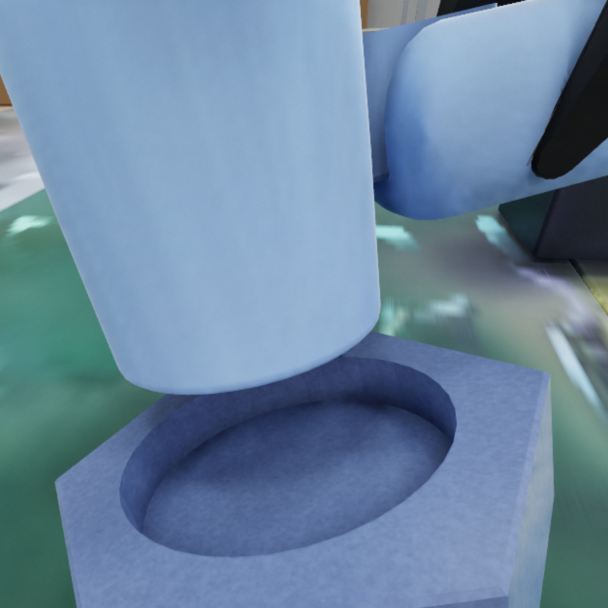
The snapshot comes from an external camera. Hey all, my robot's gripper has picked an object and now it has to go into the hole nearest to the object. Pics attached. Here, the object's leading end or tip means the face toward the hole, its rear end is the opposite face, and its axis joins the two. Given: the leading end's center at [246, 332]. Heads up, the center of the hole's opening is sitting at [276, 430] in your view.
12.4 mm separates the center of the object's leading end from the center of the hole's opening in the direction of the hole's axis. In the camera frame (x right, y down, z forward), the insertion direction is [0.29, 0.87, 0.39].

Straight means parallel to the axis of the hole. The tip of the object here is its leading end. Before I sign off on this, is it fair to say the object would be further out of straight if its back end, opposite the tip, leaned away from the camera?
No
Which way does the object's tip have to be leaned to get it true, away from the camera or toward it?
Toward
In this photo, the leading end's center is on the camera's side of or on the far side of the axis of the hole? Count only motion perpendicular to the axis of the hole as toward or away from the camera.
far side
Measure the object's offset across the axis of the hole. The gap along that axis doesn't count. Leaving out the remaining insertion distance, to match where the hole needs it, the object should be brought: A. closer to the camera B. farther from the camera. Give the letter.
A
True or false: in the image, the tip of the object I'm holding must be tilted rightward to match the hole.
True
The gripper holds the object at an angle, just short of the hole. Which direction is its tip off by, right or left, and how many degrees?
Left, 4 degrees
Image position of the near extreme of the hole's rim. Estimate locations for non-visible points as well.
[311, 545]
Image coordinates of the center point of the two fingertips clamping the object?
[470, 157]
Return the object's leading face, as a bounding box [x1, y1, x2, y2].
[121, 288, 379, 397]
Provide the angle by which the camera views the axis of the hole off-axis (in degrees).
60 degrees
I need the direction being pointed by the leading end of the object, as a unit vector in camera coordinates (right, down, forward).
[0.22, 0.87, 0.44]
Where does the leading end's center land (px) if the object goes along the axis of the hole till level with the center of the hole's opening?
[262, 386]
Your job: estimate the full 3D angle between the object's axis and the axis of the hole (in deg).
5 degrees
